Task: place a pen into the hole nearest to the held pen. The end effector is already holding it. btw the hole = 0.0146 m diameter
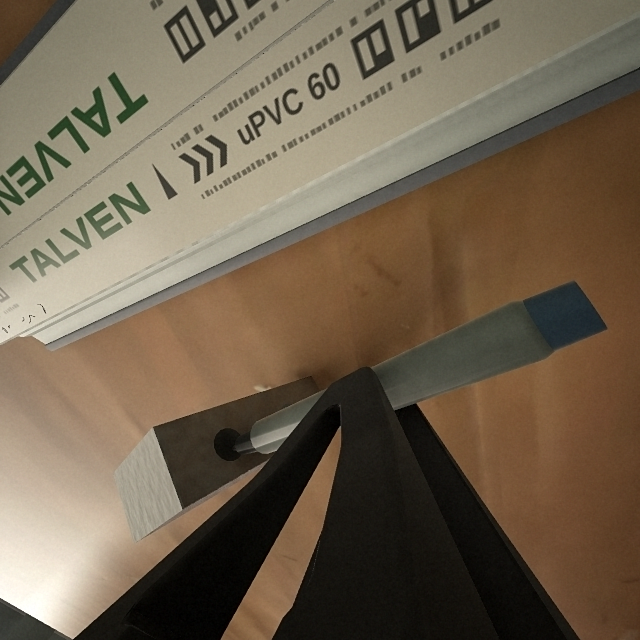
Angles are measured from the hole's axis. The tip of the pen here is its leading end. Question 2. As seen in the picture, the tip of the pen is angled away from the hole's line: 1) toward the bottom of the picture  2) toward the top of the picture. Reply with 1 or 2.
2

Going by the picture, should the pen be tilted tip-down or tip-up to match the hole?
tip-down

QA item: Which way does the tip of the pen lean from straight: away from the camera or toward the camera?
The tip leans 4.8° away from the camera.

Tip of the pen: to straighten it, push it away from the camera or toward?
Toward

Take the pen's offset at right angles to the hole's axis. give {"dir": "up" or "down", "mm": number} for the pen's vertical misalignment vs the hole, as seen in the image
{"dir": "down", "mm": 2.8}

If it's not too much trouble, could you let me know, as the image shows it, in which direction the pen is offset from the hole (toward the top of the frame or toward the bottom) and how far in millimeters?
Toward the bottom of the frame, 2.8 mm
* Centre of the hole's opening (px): [229, 444]
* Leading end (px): [233, 448]
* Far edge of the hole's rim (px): [240, 435]
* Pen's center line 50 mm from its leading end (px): [307, 418]
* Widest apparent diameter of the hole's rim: 34 px
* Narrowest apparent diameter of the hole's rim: 30 px
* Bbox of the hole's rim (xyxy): [213, 428, 243, 461]
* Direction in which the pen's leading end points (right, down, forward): [-0.68, 0.45, 0.58]
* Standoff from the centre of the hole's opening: 1.5 mm
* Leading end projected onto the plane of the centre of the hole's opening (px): [232, 449]
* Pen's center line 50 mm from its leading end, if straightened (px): [301, 395]
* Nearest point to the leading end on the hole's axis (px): [230, 442]
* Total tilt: 9.9°
